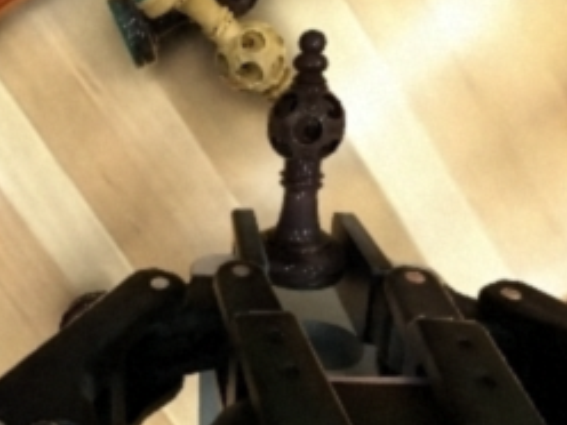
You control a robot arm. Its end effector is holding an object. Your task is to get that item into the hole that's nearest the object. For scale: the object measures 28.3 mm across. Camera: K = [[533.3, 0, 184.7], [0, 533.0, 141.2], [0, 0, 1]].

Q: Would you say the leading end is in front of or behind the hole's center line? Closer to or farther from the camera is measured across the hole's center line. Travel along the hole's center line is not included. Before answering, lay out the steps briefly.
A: Leading end at [295, 268], hole at [315, 343]
Gap along the axis ≈ 26.5 mm
Pushed straight in, it lands at [292, 351]
Its miss has a component of 11.3 px toward the viewer
Scale that way ≈ 1.73 px/mm
Offset = 11.3 / 1.73 = 6.5 mm
So: In front
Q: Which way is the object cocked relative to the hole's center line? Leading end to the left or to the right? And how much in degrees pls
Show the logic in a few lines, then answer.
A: Leading end at [295, 268]
50 mm back along its center line: [305, 100]
If it were straight, that would be at [302, 99]
The difference has a component of 2.9 px to the right
At about 3.69 px/mm, that's 2.9 / 3.69 = 0.8 mm
Its back end leans asin(0.8 / 50) = 1° that way, so its leading end points to the left
So: Left, 1°
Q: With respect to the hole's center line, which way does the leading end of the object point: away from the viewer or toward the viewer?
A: Away
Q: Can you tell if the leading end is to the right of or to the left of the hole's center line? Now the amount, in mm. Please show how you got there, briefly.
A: Leading end at [295, 268], hole at [315, 343]
Gap along the axis ≈ 26.5 mm
Pushed straight in, it lands at [292, 351]
Its miss has a component of 22.9 px to the left
Scale that way ≈ 3.35 px/mm
Offset = 22.9 / 3.35 = 6.8 mm
So: Left, 6.8 mm
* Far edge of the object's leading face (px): [297, 249]
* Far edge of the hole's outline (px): [315, 319]
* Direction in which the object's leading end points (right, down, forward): [-0.01, 0.98, 0.21]
